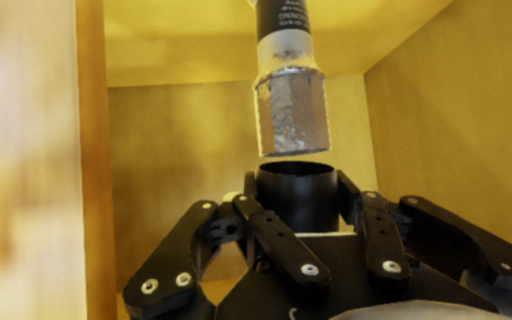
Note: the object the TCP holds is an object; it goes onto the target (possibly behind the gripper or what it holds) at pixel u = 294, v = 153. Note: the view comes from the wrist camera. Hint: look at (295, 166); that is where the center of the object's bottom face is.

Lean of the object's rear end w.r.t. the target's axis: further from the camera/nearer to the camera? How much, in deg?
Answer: Further, 13 deg
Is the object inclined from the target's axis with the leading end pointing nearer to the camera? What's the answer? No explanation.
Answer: Yes
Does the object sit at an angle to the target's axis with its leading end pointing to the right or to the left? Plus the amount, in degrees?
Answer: Right, 7 deg
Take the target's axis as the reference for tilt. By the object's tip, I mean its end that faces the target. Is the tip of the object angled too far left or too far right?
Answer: Too far right
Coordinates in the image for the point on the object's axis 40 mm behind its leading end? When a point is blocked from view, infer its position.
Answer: (294, 223)
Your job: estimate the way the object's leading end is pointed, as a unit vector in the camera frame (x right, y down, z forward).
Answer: [-0.01, -0.98, -0.17]
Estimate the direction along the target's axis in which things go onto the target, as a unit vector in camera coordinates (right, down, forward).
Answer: [-0.09, -0.99, 0.07]
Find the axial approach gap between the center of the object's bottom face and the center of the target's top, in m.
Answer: 0.0097 m
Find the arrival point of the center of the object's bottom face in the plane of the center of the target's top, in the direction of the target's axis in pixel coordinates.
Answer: (294, 152)
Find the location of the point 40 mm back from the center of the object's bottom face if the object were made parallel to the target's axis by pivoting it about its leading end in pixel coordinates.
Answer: (301, 228)
